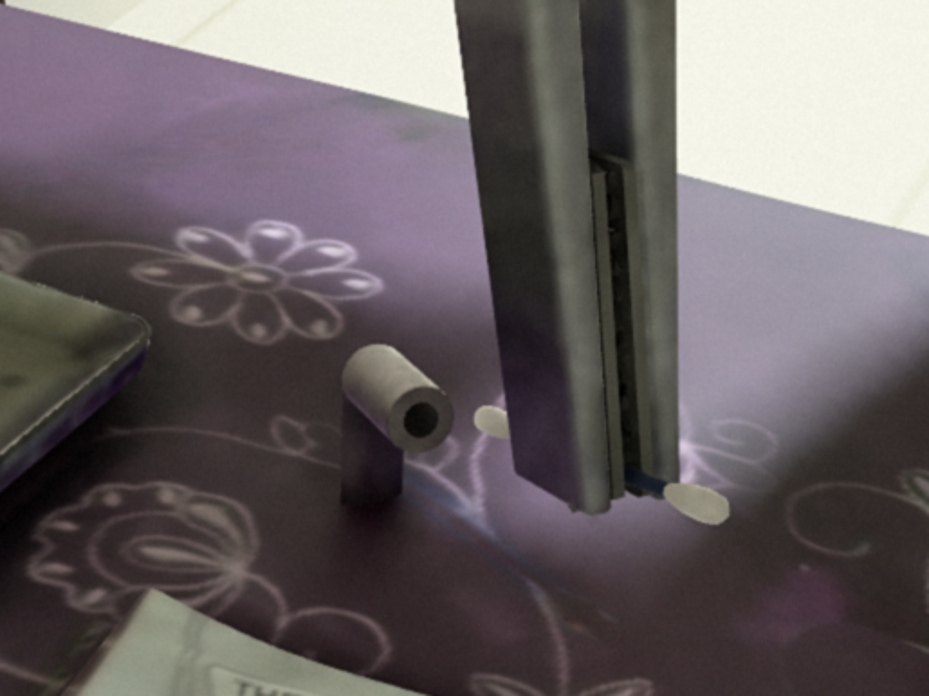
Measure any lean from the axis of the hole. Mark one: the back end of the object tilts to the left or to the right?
right
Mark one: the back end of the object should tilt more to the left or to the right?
left
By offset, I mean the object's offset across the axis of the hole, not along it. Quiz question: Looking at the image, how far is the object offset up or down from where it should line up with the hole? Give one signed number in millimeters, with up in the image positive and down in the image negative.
+5.7 mm
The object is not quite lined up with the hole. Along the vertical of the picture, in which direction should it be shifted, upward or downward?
Downward
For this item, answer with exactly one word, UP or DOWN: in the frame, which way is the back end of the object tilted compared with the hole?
UP
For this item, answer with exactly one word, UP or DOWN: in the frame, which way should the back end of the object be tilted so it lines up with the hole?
DOWN
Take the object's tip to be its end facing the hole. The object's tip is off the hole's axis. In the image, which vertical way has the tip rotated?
Down
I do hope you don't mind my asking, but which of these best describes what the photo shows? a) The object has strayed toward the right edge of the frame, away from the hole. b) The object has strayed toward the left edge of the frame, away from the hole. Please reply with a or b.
a
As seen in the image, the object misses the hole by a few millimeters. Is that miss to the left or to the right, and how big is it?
To the right, 4.4 mm
